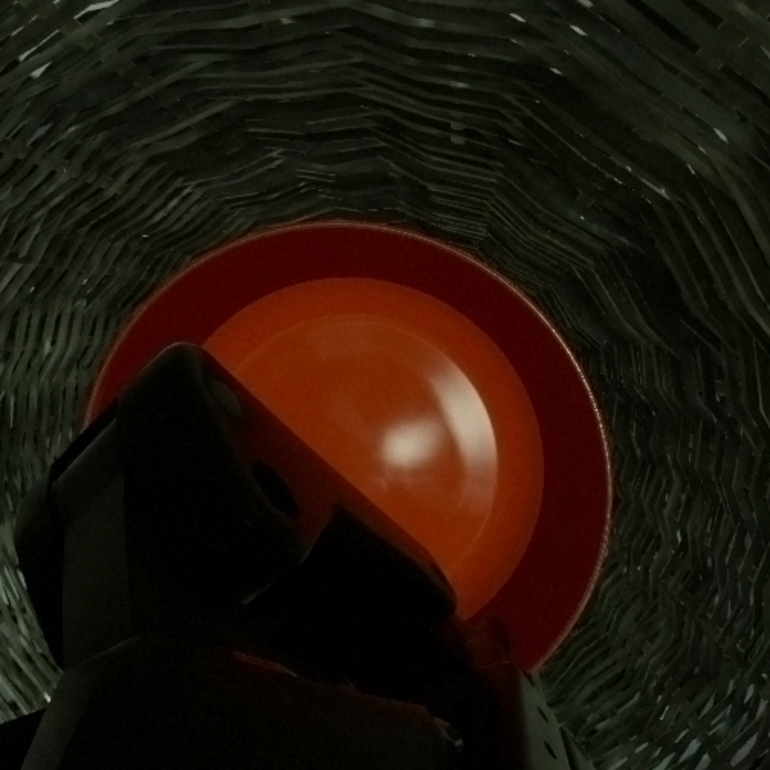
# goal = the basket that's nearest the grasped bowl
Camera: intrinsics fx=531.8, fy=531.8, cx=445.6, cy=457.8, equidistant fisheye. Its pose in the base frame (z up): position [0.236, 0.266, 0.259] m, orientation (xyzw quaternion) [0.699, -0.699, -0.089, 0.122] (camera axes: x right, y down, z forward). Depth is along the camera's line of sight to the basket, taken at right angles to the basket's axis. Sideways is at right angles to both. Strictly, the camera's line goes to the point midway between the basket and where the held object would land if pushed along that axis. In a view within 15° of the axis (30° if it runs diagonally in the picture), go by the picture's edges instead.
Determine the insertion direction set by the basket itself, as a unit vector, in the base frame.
[0.00, 0.00, -1.00]
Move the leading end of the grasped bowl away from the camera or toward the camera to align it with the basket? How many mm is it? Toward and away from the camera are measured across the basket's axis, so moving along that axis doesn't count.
Away, 21 mm
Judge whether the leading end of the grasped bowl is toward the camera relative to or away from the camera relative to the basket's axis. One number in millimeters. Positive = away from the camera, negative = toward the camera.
-21
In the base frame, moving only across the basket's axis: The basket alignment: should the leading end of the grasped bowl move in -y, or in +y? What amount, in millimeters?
+y, 8 mm
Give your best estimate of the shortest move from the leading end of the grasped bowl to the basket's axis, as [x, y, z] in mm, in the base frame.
[-19.5, 8.2, 0.0]
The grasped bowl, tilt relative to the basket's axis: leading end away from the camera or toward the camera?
Away
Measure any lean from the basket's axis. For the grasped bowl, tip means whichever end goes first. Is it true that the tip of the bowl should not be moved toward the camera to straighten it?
No
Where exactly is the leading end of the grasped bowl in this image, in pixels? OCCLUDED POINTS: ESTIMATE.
(350, 470)
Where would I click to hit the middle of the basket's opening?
(338, 500)
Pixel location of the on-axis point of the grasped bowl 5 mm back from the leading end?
(348, 474)
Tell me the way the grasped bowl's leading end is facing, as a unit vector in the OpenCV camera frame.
[-0.07, -0.21, 0.98]
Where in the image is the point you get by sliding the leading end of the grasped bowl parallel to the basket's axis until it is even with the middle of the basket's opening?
(360, 445)
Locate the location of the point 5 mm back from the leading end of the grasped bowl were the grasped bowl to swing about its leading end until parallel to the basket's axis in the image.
(348, 476)
